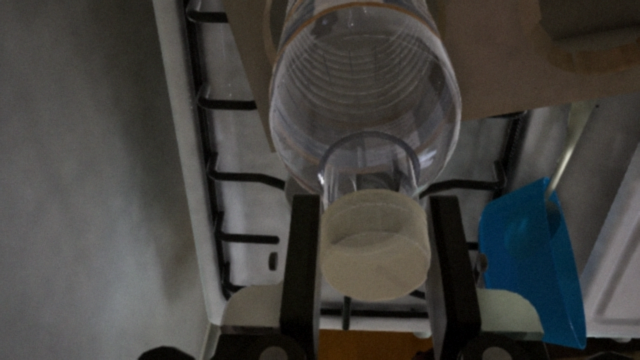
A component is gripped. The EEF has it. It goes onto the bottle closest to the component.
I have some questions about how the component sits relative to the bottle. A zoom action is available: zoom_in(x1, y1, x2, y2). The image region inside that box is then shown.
zoom_in(290, 120, 460, 290)
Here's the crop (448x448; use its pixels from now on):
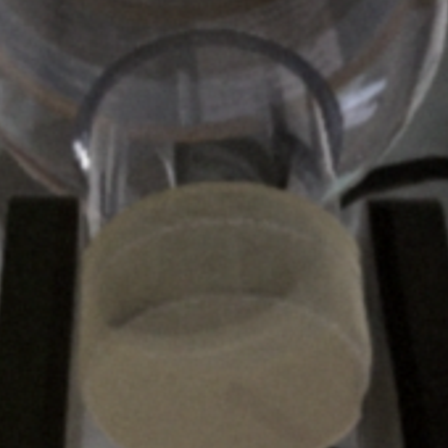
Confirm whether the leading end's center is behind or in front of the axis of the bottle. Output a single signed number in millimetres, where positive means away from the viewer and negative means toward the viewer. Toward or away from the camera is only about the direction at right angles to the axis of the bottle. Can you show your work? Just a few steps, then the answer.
Leading end at (220, 286), bottle at (212, 211)
Gap along the axis ≈ 6.5 mm
Pushed straight on, it lands at (216, 243)
Its miss has a component of 32.3 px away from the viewer
Scale that way ≈ 7.86 px/mm
Offset = 32.3 / 7.86 = 4.1 mm
So: 4.1
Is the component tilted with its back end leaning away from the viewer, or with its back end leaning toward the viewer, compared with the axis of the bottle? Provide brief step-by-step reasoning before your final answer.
If it were straight, the component would be seen about 41° from end-on
It's seen about 46° from end-on
Its back end leans 46 - 41 = 5° away from the viewer, so its leading end points toward the viewer
So: Away
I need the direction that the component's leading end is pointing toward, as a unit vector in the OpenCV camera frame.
[0.03, -0.66, 0.75]
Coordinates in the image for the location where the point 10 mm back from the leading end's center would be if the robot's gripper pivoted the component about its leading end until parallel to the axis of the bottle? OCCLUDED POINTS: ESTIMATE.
(226, 358)
